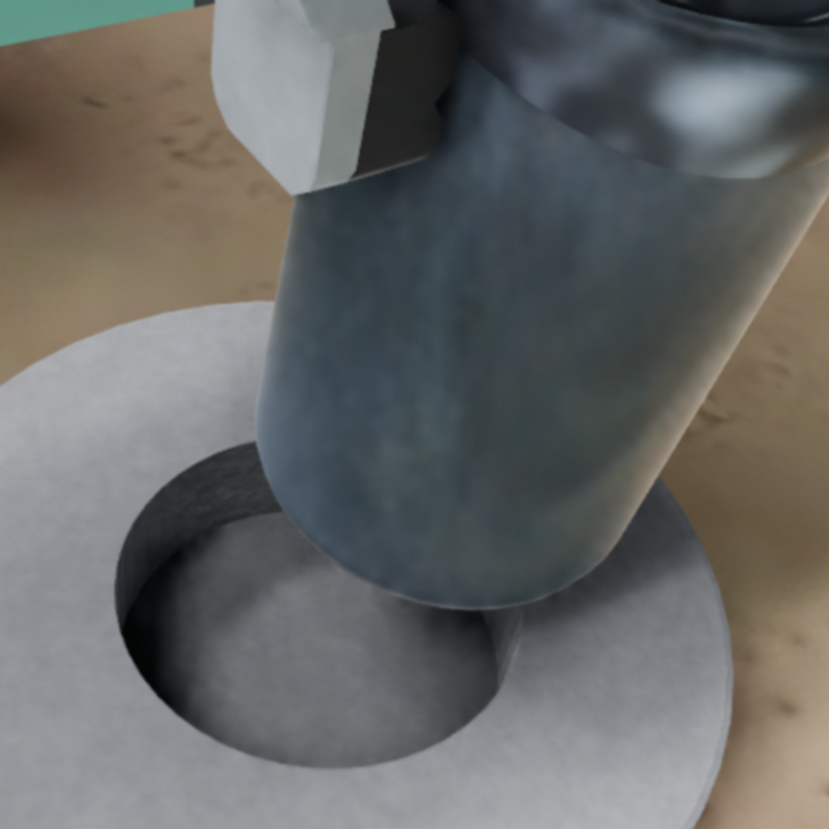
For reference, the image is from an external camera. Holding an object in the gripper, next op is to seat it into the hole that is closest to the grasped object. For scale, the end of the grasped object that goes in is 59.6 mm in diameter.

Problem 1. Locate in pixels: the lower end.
(445, 453)

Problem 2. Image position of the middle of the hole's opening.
(325, 585)

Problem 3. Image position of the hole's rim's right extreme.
(523, 628)

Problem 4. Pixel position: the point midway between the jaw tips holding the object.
(589, 78)

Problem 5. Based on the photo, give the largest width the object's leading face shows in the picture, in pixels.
375 px

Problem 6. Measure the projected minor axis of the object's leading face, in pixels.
285 px

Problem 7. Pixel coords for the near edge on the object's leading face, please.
(415, 607)

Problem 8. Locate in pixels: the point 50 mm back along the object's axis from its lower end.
(538, 209)

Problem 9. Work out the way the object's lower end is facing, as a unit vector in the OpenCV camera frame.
[-0.25, 0.58, 0.78]

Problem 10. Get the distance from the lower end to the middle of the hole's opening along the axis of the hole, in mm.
10.2 mm

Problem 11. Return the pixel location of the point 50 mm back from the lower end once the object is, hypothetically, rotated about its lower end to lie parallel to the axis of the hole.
(513, 189)

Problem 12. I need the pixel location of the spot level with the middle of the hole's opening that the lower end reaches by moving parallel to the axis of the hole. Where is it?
(434, 495)

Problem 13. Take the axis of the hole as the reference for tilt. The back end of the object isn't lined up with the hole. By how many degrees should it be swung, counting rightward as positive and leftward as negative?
-4°

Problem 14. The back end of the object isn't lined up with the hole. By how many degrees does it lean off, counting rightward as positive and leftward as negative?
+4°

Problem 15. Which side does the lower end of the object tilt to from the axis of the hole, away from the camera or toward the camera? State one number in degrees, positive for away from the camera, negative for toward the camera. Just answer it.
3

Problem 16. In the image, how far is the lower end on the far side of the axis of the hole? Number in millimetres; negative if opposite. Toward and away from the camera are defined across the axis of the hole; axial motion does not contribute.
22.1

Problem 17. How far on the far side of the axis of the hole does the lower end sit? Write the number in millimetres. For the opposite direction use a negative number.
22.1
